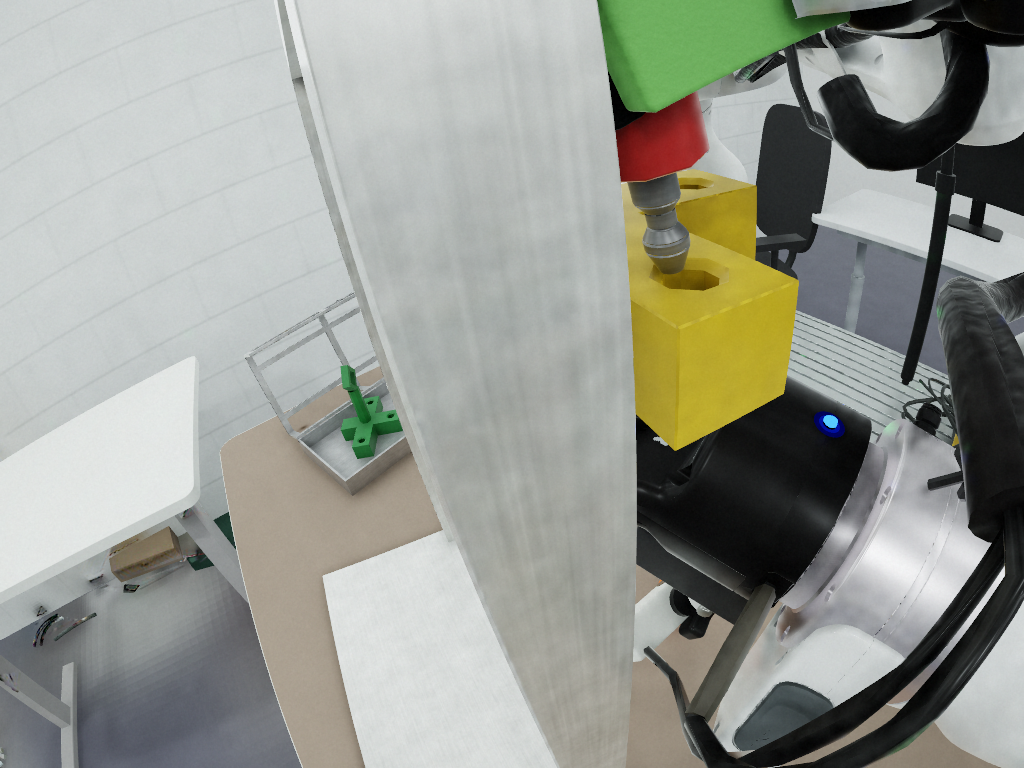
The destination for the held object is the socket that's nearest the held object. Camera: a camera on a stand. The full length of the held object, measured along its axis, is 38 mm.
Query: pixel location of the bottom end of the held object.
(672, 269)
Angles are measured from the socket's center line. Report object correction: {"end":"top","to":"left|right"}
{"end":"top","to":"right"}
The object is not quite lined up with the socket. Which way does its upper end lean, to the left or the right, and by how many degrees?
To the left, 9°
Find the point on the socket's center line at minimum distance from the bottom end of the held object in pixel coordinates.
(689, 267)
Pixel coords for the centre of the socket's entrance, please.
(689, 272)
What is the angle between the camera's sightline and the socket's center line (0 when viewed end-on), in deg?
66°
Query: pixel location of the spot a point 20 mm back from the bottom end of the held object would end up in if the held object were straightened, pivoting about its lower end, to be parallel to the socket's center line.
(664, 136)
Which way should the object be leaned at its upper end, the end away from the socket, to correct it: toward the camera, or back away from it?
Back away from it
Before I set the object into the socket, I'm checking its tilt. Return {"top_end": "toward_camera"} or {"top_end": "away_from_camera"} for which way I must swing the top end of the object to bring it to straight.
{"top_end": "away_from_camera"}
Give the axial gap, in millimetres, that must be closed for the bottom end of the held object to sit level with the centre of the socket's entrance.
0.8 mm
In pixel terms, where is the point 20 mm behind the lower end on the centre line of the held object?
(642, 142)
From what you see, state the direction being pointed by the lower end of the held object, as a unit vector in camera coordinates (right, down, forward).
[0.33, 0.75, 0.58]
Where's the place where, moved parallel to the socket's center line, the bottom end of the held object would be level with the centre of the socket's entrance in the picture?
(672, 274)
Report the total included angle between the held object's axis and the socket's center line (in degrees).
10°
